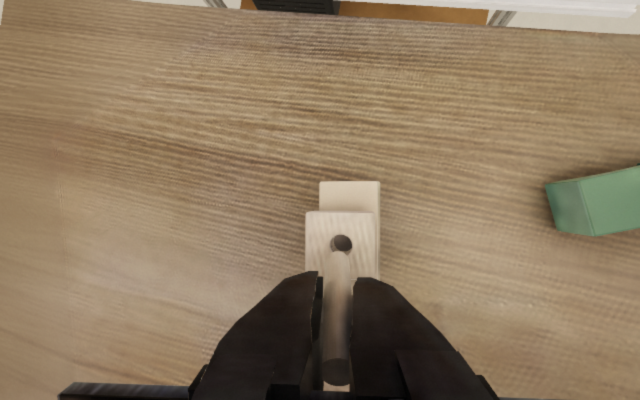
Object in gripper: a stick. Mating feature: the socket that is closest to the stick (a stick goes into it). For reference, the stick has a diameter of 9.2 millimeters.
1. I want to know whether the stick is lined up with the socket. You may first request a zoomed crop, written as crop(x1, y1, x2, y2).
crop(280, 220, 400, 340)
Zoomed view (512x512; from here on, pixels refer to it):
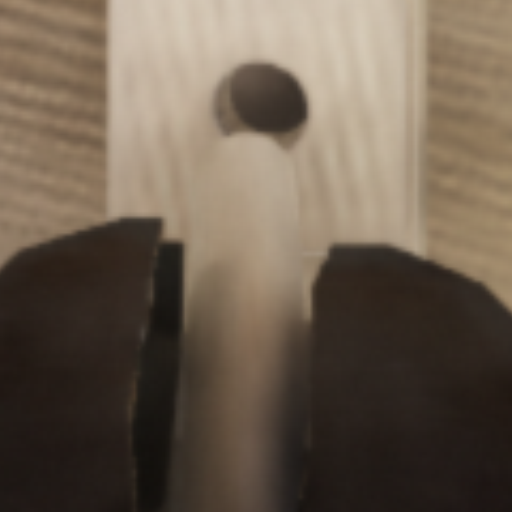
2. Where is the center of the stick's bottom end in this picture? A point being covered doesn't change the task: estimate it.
(245, 174)
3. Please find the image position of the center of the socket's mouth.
(259, 110)
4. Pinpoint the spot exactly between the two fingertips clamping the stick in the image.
(246, 385)
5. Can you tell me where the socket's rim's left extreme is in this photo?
(211, 108)
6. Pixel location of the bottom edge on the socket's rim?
(259, 158)
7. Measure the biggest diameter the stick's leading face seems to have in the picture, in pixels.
100
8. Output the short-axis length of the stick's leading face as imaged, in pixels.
85
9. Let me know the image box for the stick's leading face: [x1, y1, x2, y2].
[195, 131, 295, 217]
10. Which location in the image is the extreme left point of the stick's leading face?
(195, 175)
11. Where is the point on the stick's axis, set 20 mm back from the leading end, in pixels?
(246, 318)
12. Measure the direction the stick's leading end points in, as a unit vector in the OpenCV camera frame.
[0.06, -0.35, 0.94]
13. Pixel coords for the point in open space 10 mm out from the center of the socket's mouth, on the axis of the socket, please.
(248, 127)
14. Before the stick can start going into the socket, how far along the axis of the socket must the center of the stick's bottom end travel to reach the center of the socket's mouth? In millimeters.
Hard to tell from nearly end-on: about 0 to 13 mm. A side view would help.
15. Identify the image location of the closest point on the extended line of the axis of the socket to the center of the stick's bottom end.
(248, 126)
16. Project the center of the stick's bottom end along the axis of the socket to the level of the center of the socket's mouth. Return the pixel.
(256, 154)
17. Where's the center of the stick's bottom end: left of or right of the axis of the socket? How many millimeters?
0.3 mm left
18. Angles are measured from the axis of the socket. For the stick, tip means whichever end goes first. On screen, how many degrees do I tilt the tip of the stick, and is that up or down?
21°, down
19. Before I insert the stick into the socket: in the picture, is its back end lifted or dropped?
Dropped
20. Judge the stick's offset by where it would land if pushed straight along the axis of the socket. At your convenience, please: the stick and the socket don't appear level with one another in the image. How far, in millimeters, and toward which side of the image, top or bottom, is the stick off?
Toward the bottom, 4.4 mm
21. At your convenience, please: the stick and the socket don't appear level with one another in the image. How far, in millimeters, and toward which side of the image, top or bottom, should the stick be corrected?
Toward the top, 4.4 mm
